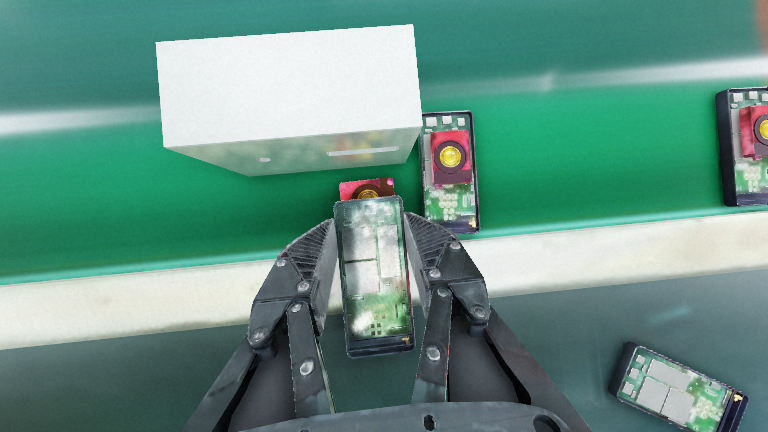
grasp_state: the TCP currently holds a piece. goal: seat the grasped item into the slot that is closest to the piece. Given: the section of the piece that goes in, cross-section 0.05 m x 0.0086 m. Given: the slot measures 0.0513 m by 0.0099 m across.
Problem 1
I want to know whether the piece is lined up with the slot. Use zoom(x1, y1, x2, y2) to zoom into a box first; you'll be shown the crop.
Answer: zoom(210, 72, 570, 432)
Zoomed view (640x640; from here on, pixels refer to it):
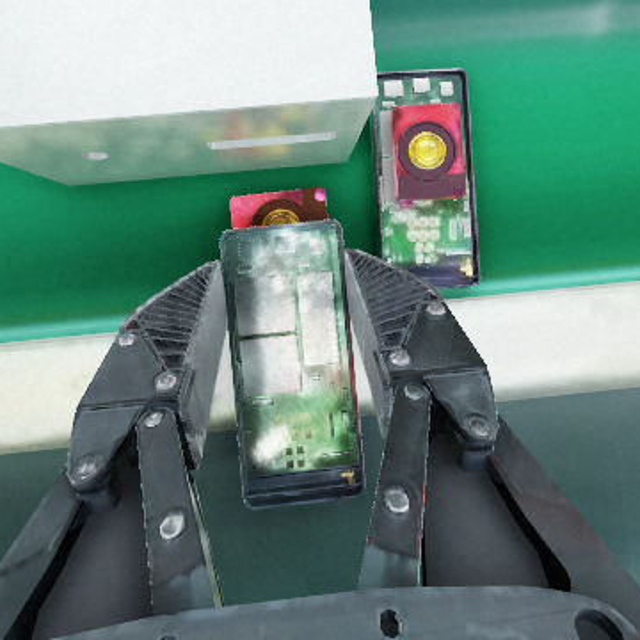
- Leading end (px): [280, 225]
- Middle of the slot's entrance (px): [272, 141]
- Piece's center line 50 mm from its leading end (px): [292, 345]
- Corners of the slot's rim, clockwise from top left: [206, 142], [336, 131], [334, 139], [211, 149]
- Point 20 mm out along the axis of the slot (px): [277, 190]
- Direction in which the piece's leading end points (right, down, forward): [-0.10, -0.99, 0.00]
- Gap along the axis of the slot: 33.8 mm
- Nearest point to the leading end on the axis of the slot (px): [280, 224]
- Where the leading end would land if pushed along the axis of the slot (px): [273, 143]

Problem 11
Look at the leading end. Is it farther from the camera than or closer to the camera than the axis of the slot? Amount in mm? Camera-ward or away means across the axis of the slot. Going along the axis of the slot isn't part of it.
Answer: Can't tell exactly from this view: somewhere between 3.0 mm closer and 7.0 mm farther. A closer look or another angle would help.

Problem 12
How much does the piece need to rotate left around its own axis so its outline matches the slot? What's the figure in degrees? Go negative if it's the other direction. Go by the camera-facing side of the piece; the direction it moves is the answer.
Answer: 0
